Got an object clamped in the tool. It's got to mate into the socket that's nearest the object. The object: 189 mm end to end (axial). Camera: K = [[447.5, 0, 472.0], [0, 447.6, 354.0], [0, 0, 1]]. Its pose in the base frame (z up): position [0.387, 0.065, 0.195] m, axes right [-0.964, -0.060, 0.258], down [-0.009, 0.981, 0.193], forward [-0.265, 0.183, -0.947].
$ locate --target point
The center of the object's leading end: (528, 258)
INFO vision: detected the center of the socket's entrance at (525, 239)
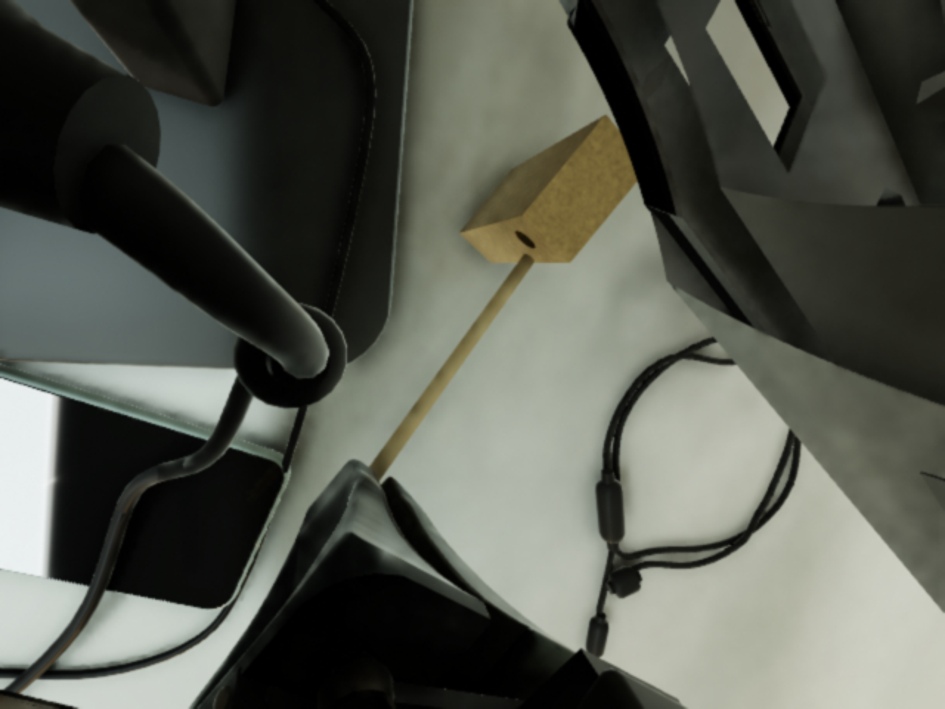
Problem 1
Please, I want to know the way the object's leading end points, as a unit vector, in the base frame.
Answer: [-0.59, -0.78, -0.19]

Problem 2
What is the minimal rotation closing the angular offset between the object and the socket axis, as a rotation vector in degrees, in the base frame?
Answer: [-8, 7, -1]

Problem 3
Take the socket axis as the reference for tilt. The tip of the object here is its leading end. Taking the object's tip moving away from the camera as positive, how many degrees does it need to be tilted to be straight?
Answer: -10.2°

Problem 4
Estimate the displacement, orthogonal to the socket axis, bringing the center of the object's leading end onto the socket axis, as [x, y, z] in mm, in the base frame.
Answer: [4.0, -3.1, 1.0]

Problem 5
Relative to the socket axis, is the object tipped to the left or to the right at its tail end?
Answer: right

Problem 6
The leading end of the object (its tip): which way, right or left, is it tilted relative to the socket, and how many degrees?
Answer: Left, 3.5°

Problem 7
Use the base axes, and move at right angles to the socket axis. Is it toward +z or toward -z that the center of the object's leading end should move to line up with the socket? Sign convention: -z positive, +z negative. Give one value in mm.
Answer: -1.0

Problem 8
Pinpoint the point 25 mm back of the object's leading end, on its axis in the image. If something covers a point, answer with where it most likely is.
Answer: (484, 320)

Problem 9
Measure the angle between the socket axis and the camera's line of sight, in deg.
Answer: 73.8°

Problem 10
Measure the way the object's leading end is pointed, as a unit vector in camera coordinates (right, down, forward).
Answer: [0.57, -0.80, 0.19]

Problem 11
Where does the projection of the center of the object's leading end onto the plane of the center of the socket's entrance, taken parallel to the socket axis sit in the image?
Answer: (535, 251)
